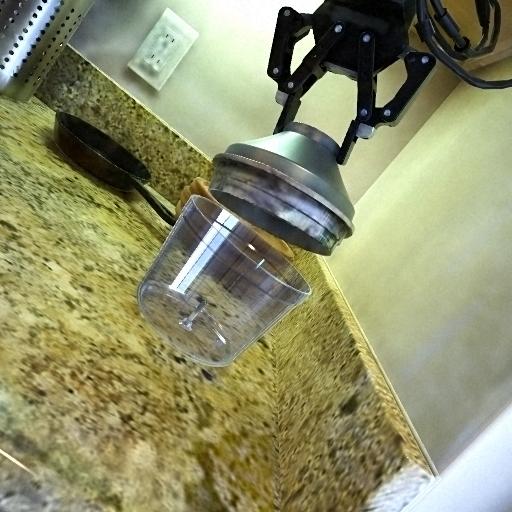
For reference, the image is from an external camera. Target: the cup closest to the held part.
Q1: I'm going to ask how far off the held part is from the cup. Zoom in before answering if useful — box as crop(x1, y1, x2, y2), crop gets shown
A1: crop(70, 70, 350, 350)
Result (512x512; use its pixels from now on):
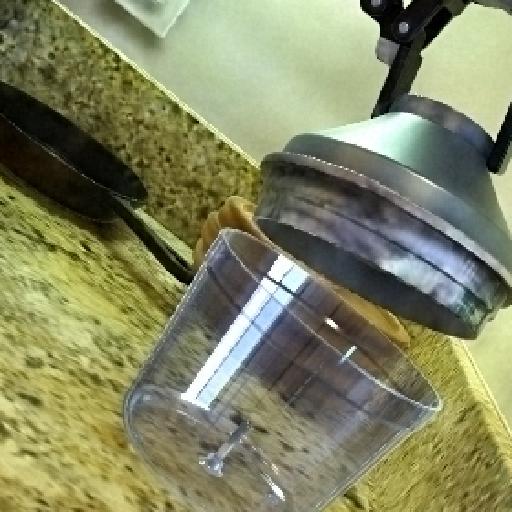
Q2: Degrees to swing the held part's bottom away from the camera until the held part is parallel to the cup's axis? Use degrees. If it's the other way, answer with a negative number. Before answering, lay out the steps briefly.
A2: If it were straight, the held part would be seen about 83° from end-on
It's seen about 98° from end-on
Its tail end leans 98 - 83 = 15° farther from the camera, so its bottom points closer to the camera
Final answer: 15
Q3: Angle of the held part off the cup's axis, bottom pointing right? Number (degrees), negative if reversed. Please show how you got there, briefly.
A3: Bottom at (363, 281)
50 mm back along its center line: (411, 190)
If it were straight, that would be at (430, 199)
The difference has a component of 20.2 px left
At about 2.1 px/mm, that's 20.2 / 2.1 = 9.6 mm
Its tail end leans asin(9.6 / 50) = 11° that way, so its bottom points right
Final answer: 11
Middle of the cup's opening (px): (334, 317)
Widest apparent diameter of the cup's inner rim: 273 px
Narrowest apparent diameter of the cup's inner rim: 46 px
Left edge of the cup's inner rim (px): (229, 230)
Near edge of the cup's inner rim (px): (317, 338)
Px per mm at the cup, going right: 2.1
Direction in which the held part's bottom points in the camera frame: [-0.47, 0.88, -0.07]
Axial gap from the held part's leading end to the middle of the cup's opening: 22.5 mm
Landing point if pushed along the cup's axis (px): (333, 317)
